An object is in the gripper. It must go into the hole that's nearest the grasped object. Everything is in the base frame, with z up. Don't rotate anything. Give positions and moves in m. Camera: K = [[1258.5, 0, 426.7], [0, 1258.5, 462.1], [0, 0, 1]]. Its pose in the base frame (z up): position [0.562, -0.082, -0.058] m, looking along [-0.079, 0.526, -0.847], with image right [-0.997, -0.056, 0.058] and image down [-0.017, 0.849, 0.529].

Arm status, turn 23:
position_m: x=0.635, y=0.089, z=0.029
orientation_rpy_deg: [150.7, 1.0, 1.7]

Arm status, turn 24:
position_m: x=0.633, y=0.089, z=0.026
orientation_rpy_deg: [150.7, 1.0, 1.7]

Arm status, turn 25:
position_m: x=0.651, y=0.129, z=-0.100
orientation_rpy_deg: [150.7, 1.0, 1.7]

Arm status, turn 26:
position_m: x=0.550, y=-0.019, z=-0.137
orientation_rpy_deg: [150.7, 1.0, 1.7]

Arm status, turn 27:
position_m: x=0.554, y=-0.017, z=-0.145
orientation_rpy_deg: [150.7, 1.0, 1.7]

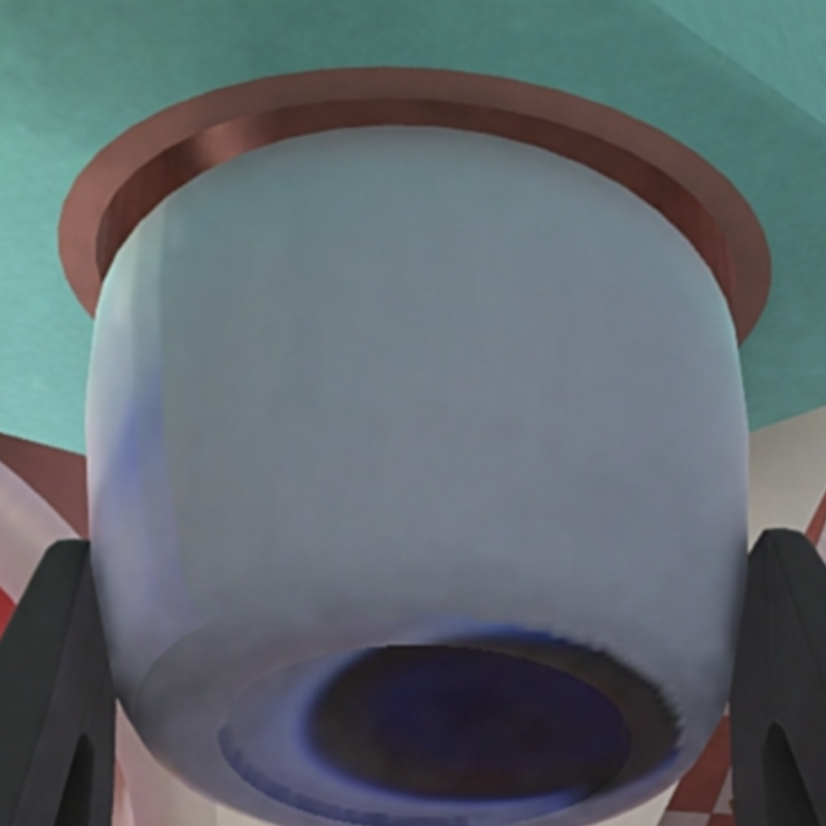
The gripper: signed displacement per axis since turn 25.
x=-0.097, y=-0.146, z=-0.045

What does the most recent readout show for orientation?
[150.7, 1.0, 1.7]

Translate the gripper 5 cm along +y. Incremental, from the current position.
x=0.000, y=0.050, z=0.000
